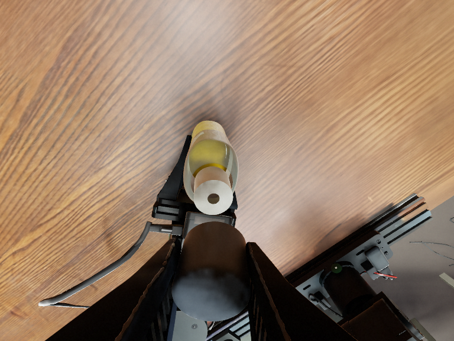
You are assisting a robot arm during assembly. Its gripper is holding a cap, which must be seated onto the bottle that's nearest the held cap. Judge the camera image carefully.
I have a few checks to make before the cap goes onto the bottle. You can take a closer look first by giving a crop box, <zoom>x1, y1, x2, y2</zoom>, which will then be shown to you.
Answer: <zoom>110, 120, 320, 330</zoom>
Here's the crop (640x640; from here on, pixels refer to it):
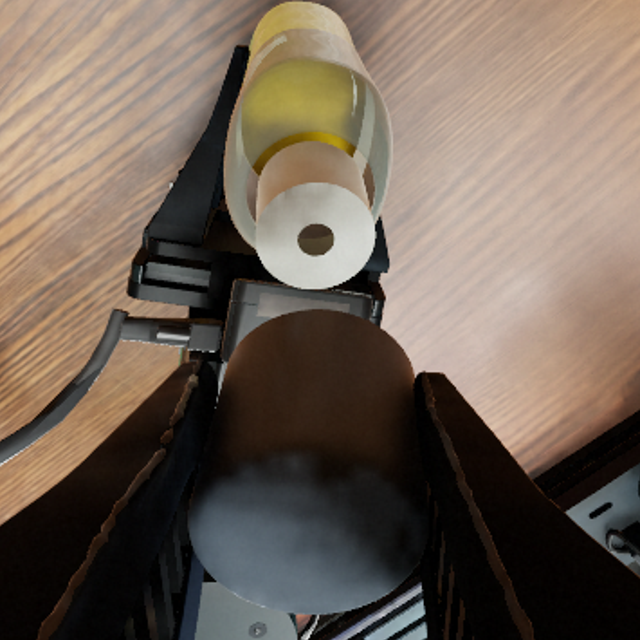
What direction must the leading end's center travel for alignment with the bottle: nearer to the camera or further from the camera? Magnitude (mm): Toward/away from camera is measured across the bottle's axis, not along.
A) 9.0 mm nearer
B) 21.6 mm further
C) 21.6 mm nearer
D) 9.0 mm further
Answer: A
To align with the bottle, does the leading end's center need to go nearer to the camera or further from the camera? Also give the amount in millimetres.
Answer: Nearer, 9.0 mm
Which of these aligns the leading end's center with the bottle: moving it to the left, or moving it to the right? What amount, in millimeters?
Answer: Right, 1.6 mm
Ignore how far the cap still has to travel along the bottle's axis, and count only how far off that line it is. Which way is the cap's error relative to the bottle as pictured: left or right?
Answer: Left
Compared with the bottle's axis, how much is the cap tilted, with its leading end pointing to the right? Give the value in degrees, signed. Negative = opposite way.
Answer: +6.4
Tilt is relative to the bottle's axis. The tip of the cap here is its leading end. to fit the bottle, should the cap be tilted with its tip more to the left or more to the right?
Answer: left
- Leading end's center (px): [320, 390]
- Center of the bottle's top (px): [316, 239]
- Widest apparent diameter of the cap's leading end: 192 px
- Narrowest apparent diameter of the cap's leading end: 152 px
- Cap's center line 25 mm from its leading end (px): [308, 530]
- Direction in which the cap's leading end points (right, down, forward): [0.00, -0.36, 0.93]
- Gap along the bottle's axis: 35.1 mm
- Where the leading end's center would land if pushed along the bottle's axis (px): [311, 276]
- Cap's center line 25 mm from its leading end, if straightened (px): [330, 529]
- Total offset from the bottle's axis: 9.1 mm
